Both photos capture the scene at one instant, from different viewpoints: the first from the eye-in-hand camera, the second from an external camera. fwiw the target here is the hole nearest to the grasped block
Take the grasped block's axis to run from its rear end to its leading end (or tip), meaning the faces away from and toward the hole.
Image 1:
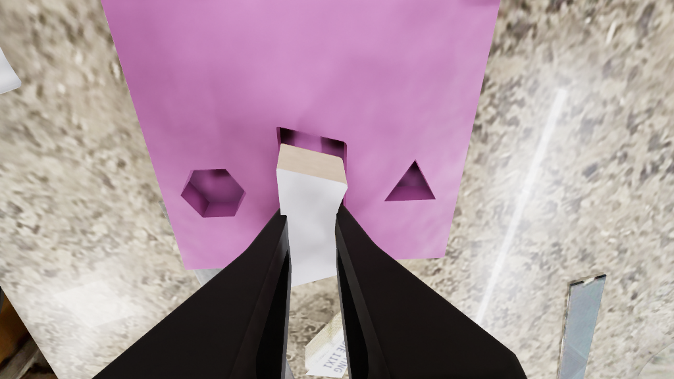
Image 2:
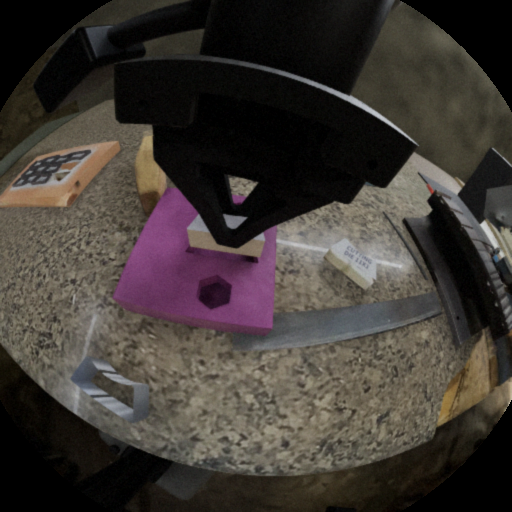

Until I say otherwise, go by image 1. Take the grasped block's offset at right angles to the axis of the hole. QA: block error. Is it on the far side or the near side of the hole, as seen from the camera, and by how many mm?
Far side, 2.1 mm
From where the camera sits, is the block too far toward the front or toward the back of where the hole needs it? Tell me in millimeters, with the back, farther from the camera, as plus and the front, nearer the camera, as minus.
+2.1 mm
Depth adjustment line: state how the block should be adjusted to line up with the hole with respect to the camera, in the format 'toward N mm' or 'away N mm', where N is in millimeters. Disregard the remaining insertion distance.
toward 2.1 mm
